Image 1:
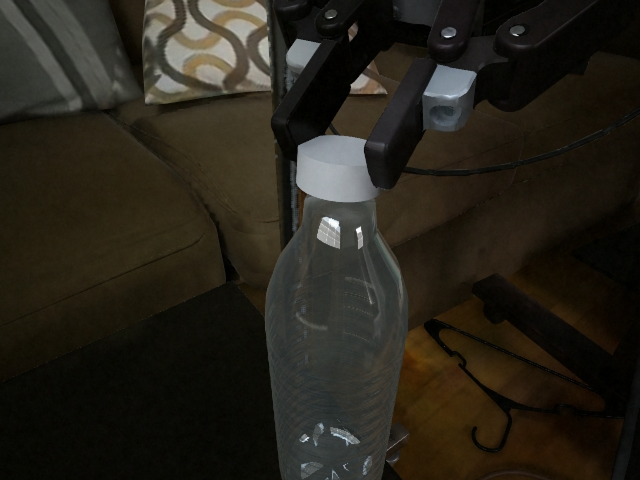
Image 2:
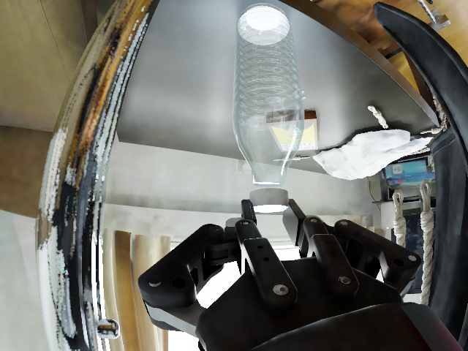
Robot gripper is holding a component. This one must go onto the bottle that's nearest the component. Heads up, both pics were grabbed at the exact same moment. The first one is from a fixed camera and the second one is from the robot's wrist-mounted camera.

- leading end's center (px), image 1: (339, 183)
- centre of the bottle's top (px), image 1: (340, 201)
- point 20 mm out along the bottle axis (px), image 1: (342, 147)
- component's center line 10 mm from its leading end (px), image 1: (342, 155)
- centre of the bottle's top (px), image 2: (269, 184)
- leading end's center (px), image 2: (268, 193)
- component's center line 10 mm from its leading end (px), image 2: (269, 206)
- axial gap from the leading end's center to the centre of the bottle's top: 7 mm
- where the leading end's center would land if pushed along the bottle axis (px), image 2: (268, 184)
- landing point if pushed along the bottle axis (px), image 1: (338, 201)
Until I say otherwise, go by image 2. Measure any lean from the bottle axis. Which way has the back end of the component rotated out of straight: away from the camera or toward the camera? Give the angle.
Toward the camera, 7°
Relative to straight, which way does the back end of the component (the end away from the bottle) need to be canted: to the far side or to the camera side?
Far side
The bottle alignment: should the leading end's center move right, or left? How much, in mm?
0 mm
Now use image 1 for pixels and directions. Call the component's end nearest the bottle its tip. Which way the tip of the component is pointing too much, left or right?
It points too much to the left.
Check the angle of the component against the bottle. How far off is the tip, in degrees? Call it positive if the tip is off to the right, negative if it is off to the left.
-4°
